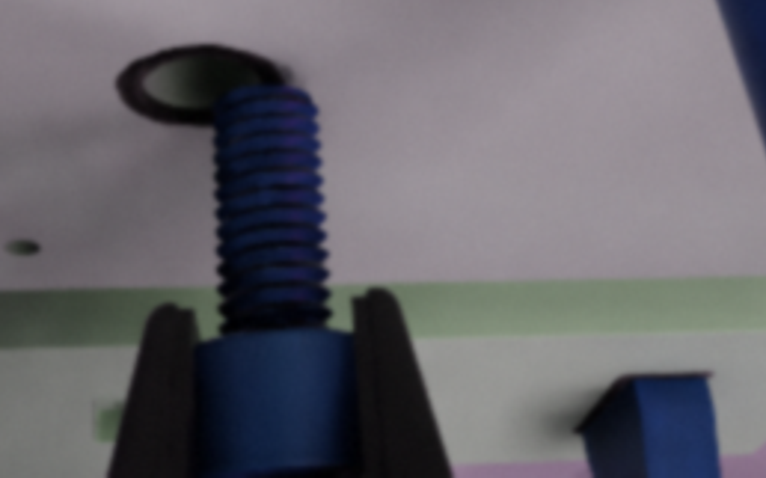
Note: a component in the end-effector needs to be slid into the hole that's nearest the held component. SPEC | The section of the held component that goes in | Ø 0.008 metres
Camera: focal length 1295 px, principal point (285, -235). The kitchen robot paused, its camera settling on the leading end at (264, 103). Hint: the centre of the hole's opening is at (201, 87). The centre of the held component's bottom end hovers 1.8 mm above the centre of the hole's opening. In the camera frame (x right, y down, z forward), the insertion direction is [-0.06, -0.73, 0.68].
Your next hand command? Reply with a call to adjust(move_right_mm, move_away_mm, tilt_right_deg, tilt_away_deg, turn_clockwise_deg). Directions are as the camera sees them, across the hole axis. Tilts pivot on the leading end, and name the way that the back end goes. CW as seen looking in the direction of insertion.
adjust(-4.8, 0.5, 0, -9, 0)
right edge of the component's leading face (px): (318, 100)
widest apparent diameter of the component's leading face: 107 px
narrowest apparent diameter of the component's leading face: 36 px
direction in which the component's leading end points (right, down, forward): [-0.06, -0.83, 0.55]
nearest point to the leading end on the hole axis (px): (201, 109)
